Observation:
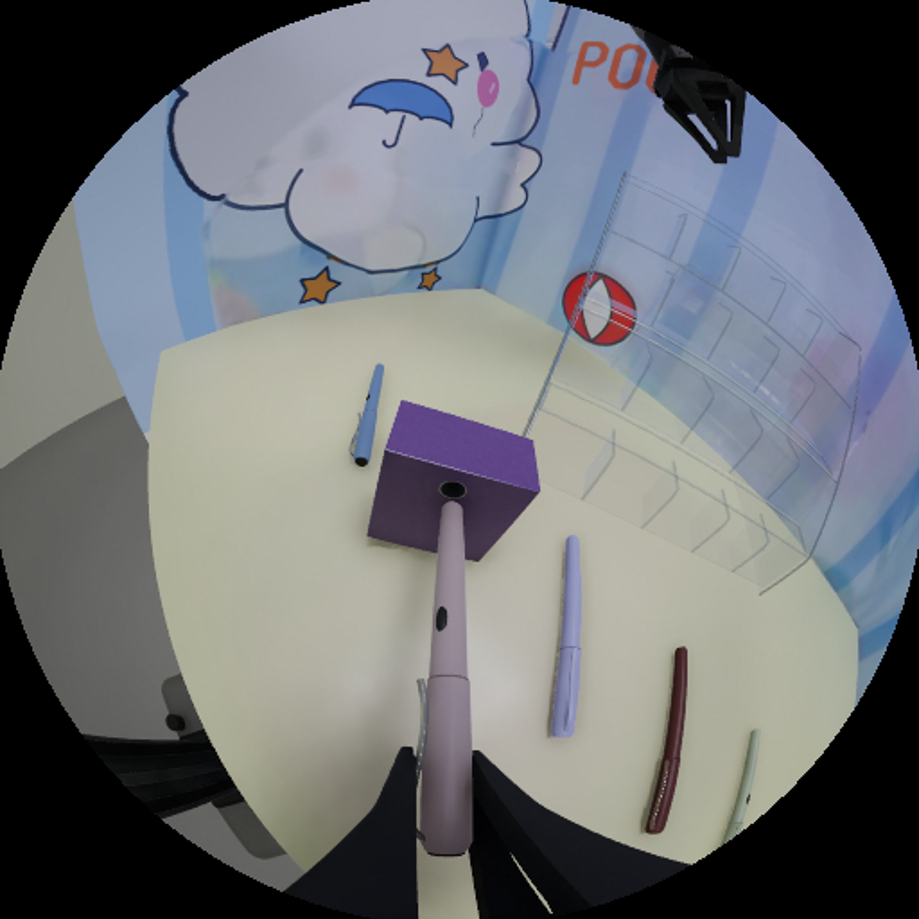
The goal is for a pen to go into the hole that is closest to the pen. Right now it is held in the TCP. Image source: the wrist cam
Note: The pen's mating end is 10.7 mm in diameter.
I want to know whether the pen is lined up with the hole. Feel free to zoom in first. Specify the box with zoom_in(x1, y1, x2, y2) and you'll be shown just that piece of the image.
zoom_in(360, 460, 540, 640)
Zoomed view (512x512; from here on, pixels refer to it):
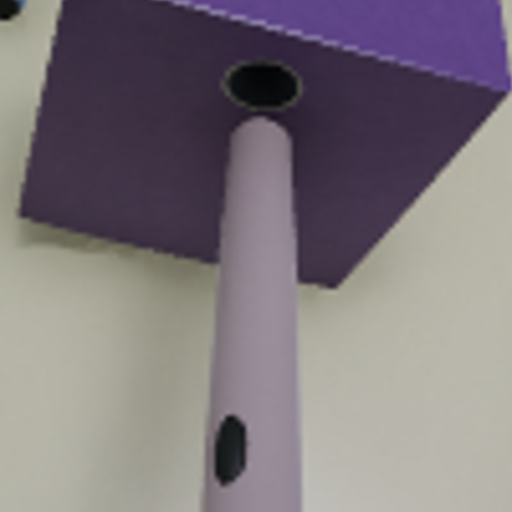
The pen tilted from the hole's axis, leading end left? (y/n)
yes
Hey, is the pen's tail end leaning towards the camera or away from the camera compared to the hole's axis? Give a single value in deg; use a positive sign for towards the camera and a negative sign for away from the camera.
+14
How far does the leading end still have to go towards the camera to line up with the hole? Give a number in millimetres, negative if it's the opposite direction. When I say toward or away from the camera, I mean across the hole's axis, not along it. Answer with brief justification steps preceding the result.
Leading end at x=260, y=135, hole at x=262, y=86
Gap along the axis ≈ 3.1 mm
Pushed straight in, it lands at x=261, y=120
Its miss has a component of 34.3 px away from the camera
Scale that way ≈ 3.61 px/mm
Offset = 34.3 / 3.61 = 9.5 mm
=> +9.5
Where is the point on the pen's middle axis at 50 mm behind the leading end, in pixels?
x=254, y=379
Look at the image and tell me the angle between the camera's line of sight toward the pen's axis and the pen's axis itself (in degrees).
41°
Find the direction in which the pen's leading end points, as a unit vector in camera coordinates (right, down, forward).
[0.00, -0.53, 0.85]
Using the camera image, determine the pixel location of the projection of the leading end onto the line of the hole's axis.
x=261, y=100
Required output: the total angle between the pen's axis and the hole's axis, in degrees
14°
